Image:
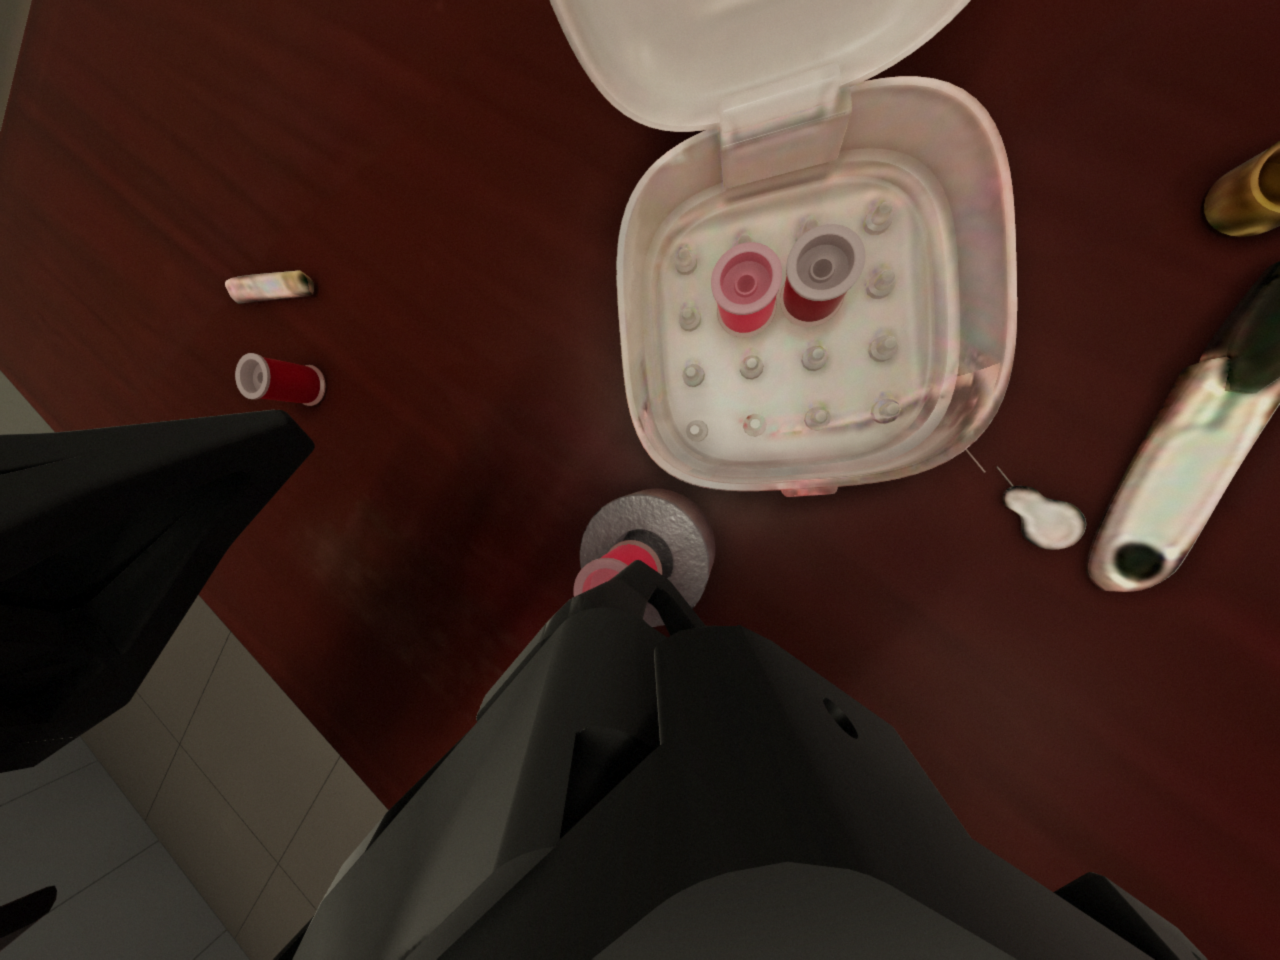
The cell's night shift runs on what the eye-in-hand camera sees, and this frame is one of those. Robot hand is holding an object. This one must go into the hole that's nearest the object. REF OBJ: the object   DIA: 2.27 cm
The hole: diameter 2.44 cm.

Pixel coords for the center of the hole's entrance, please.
[641, 561]

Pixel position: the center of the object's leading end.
[633, 569]

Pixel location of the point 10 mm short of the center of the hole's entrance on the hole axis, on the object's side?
[633, 568]

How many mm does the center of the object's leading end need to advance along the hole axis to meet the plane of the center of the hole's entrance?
1.6 mm

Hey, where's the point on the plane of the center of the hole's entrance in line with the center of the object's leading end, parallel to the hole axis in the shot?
[634, 568]

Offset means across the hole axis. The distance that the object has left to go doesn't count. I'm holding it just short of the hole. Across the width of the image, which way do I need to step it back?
To the right.

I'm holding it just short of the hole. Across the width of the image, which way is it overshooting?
To the left.

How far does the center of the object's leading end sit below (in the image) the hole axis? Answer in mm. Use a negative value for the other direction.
+2.9

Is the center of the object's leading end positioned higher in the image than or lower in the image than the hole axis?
lower

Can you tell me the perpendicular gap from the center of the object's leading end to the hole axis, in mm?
3.9 mm
